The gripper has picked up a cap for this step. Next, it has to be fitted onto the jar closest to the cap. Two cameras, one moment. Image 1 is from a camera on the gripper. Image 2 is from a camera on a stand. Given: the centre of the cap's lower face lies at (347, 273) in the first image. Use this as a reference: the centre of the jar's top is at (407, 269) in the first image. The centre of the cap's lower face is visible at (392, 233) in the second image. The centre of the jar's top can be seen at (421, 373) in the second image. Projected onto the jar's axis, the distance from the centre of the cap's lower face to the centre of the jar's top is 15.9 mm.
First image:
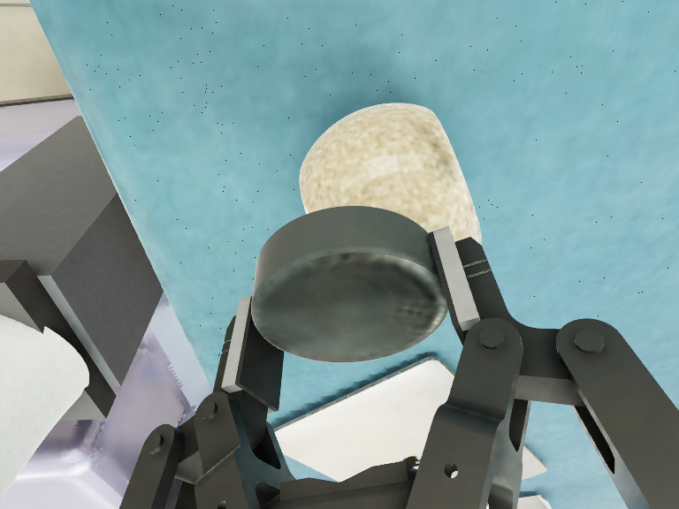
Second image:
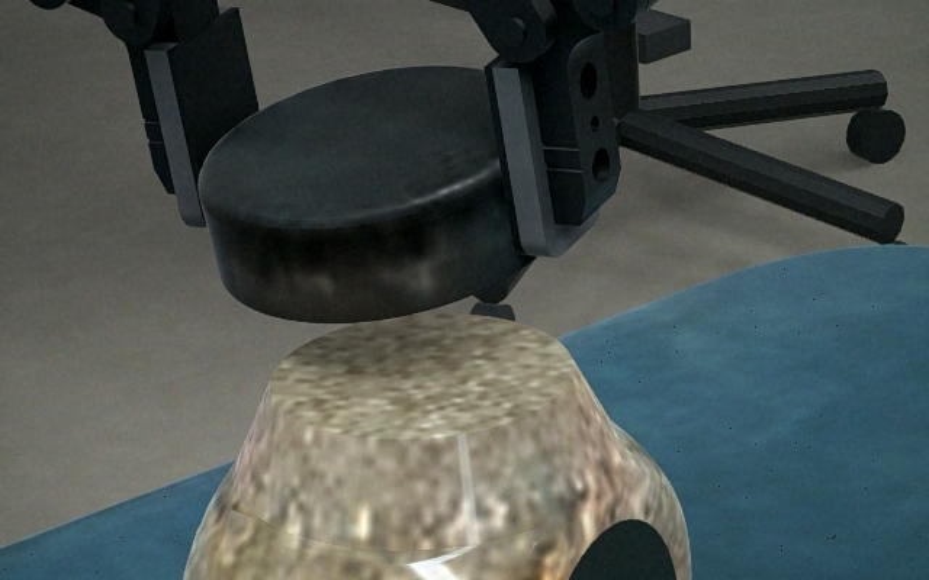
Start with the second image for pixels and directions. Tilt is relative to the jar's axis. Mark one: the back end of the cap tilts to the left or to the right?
left

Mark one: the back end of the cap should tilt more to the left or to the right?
right

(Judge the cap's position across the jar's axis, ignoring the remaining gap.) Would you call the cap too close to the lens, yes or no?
No

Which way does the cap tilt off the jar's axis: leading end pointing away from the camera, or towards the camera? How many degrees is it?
6° away

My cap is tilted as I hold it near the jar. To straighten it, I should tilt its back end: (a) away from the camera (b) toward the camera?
a

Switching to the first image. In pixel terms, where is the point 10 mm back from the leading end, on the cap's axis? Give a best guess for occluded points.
(349, 296)

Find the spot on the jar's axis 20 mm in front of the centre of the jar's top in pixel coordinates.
(416, 304)

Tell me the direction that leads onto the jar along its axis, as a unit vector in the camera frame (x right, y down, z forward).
[-0.04, -0.63, 0.78]

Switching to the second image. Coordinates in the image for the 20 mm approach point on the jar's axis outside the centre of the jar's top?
(413, 269)

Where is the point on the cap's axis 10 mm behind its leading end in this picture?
(382, 185)

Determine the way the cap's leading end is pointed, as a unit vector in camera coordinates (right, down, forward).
[0.18, 0.86, 0.47]

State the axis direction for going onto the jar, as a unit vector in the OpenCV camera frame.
[0.06, 0.92, 0.38]

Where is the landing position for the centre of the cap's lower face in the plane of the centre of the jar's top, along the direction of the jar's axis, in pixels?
(399, 312)

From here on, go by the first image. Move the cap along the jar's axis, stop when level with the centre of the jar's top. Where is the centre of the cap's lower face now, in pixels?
(345, 247)

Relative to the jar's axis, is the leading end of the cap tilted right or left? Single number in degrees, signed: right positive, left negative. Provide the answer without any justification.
1
